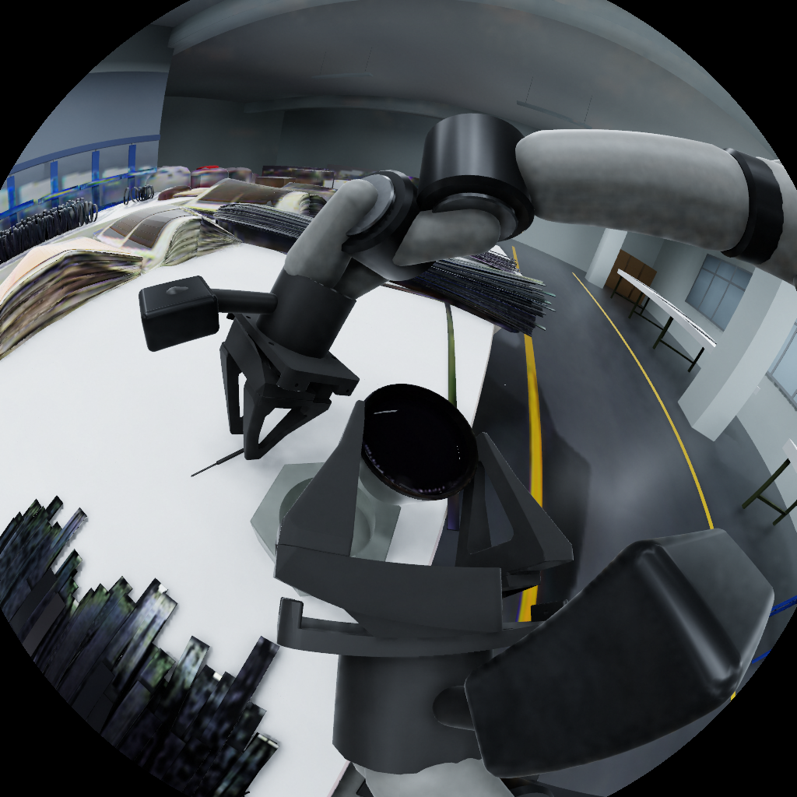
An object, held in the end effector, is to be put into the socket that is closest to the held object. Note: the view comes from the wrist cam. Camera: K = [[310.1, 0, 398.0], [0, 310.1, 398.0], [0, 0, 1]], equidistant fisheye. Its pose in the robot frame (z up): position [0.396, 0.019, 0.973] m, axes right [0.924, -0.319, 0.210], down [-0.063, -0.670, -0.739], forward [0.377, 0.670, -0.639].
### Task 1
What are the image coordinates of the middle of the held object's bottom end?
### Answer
(393, 470)
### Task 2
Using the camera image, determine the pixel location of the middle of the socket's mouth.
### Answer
(327, 516)
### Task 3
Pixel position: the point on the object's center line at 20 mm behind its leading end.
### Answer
(406, 454)
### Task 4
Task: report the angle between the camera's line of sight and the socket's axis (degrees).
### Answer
26
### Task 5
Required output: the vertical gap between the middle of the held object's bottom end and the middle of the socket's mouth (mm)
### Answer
37
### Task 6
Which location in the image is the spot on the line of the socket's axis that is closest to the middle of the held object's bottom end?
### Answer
(329, 486)
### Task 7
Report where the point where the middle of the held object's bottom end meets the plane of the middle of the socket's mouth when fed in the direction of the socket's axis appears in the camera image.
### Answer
(382, 501)
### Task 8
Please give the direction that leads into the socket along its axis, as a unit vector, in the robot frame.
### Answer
[0.00, 0.00, -1.00]
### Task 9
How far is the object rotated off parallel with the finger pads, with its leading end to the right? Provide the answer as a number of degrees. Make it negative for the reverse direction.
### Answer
0
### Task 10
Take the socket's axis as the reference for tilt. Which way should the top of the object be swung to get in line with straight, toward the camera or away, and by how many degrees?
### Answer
Away from the camera, 7°
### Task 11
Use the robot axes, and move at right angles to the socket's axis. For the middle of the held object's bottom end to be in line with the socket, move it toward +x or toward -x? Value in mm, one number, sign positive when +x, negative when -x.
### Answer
-39
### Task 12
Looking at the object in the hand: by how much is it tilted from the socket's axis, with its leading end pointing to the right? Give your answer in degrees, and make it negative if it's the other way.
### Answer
-10
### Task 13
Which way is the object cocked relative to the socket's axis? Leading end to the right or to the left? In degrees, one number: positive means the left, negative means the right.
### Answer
10
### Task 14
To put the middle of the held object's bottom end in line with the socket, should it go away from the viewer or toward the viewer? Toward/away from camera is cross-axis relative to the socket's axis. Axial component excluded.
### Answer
Toward
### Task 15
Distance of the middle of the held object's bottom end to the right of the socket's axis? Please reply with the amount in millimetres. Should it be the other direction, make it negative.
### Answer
33
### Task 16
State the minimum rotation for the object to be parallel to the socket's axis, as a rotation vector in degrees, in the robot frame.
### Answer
[-11, -6, 0]
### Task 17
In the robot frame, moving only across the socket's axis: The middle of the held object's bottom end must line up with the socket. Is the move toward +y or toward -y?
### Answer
-y
